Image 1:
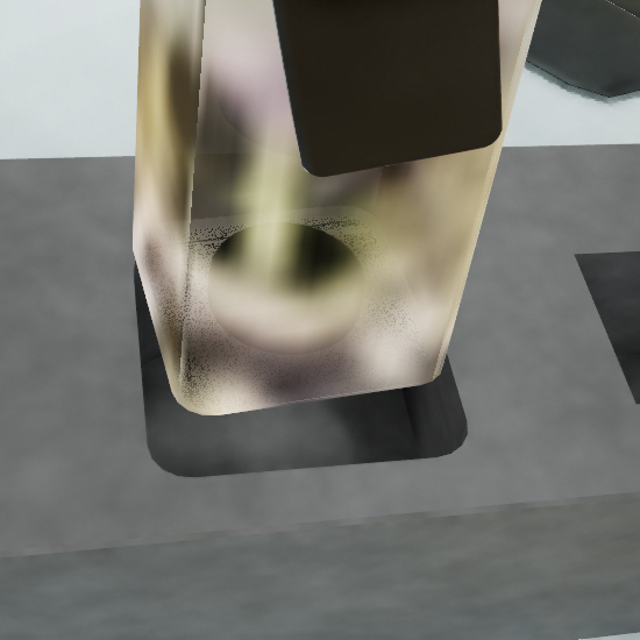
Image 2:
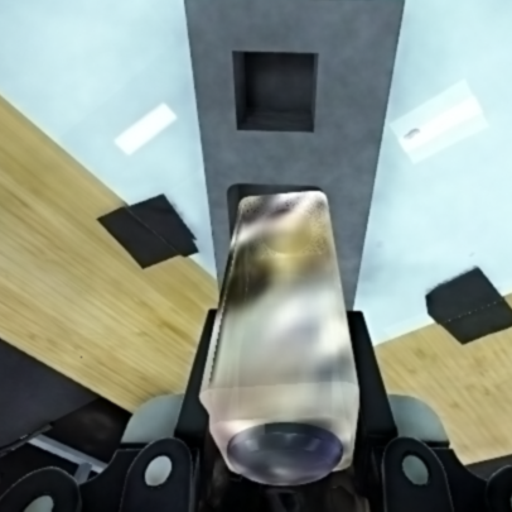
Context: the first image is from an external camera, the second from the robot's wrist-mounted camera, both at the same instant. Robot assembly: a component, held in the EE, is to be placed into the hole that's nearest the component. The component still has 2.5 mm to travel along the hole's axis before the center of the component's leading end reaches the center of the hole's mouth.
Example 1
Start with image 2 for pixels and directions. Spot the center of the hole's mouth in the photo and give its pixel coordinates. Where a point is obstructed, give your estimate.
[275, 223]
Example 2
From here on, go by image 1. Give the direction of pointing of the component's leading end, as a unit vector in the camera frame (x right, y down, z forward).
[-0.16, 0.73, 0.67]
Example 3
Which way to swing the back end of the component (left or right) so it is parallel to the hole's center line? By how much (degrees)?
1 degree left
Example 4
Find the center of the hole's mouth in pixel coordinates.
[294, 343]
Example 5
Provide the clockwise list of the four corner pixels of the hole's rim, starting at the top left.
[130, 244], [411, 232], [476, 454], [150, 481]
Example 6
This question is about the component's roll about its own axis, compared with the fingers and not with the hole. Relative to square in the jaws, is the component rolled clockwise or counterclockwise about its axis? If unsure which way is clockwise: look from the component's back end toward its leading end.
Counterclockwise
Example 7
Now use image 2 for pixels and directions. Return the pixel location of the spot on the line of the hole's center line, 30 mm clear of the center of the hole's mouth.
[270, 276]
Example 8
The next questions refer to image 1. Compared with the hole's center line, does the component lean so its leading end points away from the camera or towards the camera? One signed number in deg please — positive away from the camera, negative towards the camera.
-2
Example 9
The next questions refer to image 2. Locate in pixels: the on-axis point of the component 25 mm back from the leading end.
[286, 271]
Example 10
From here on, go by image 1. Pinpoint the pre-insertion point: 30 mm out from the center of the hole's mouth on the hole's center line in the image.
[313, 185]
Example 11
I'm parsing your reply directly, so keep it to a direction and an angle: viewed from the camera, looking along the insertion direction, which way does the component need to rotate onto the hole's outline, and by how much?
clockwise 7°
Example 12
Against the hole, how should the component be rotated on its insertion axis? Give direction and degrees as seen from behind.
Clockwise 7°
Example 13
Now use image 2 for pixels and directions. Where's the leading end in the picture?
[286, 225]
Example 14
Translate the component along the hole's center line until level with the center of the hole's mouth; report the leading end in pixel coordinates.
[286, 222]
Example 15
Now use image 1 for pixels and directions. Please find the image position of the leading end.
[283, 305]
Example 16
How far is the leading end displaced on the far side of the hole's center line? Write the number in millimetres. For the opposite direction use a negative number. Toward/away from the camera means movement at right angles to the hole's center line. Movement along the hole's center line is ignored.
4.9
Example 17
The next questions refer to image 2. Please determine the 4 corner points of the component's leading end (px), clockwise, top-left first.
[237, 196], [326, 188], [330, 252], [251, 258]
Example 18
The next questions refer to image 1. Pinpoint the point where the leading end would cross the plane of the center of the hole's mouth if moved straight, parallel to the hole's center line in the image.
[282, 317]
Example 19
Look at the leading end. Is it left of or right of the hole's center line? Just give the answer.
Left
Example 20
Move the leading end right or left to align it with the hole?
Right
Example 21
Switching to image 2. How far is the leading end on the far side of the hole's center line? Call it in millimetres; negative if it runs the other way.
-1.3
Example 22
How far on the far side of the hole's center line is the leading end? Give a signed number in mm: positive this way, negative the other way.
-1.3
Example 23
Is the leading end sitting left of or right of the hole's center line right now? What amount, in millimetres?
5.2 mm right
